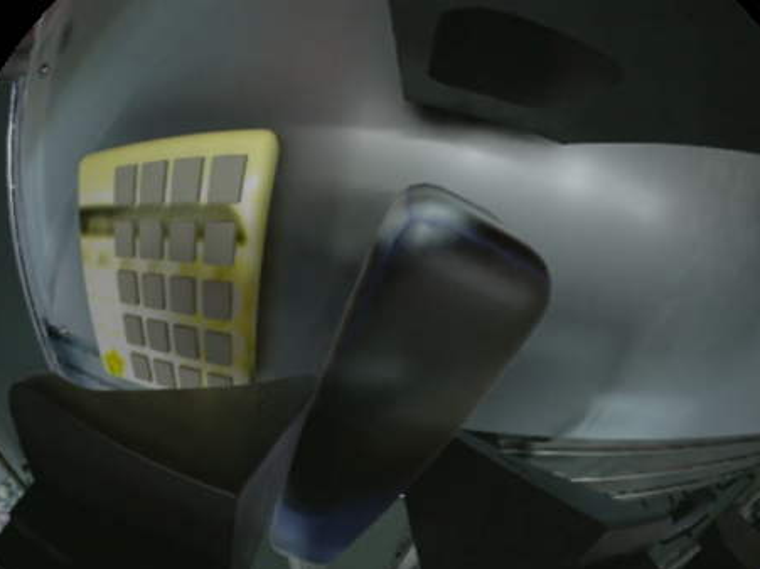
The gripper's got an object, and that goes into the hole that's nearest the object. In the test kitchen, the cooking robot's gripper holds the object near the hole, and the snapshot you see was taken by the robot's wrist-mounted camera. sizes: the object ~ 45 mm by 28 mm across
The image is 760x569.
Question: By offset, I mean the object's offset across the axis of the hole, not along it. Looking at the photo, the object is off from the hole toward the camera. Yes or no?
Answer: Yes

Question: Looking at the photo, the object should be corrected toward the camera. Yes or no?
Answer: No

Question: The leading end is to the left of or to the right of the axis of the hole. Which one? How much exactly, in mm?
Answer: 0 mm

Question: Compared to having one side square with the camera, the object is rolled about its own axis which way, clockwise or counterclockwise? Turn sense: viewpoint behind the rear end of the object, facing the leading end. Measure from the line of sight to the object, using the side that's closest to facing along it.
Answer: clockwise

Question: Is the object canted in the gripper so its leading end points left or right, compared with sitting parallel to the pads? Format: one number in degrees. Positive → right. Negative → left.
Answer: 0

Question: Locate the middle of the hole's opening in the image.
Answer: (508, 72)

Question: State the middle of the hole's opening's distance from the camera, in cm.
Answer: 6.8 cm

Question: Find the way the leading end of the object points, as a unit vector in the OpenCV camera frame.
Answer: [0.39, -0.79, -0.47]

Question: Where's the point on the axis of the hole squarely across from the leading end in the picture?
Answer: (477, 206)

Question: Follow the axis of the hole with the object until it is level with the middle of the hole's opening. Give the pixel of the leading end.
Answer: (506, 65)
